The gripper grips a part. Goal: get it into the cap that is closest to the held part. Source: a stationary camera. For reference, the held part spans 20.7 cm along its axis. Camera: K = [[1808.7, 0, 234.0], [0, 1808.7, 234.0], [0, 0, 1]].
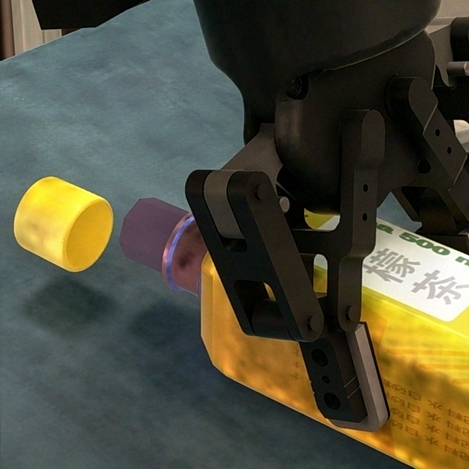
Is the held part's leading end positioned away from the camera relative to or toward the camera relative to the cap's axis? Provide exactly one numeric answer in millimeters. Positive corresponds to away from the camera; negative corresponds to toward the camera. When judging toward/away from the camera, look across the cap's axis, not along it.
9.8
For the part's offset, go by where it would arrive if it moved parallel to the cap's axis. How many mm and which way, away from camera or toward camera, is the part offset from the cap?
9.8 mm away from the camera.
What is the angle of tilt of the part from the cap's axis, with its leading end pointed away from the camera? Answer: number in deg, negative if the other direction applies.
1
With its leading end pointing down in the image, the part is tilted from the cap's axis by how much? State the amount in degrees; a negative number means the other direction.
1
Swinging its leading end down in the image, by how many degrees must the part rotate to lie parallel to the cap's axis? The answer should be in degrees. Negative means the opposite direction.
-1
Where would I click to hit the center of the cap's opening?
(89, 235)
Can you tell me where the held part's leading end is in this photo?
(139, 226)
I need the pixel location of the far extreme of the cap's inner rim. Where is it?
(106, 243)
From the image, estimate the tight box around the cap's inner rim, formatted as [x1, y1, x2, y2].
[66, 203, 111, 267]
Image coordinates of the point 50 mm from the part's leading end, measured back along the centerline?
(248, 275)
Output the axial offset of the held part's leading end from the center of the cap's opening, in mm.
11.9 mm
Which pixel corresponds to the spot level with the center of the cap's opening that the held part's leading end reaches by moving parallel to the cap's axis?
(114, 215)
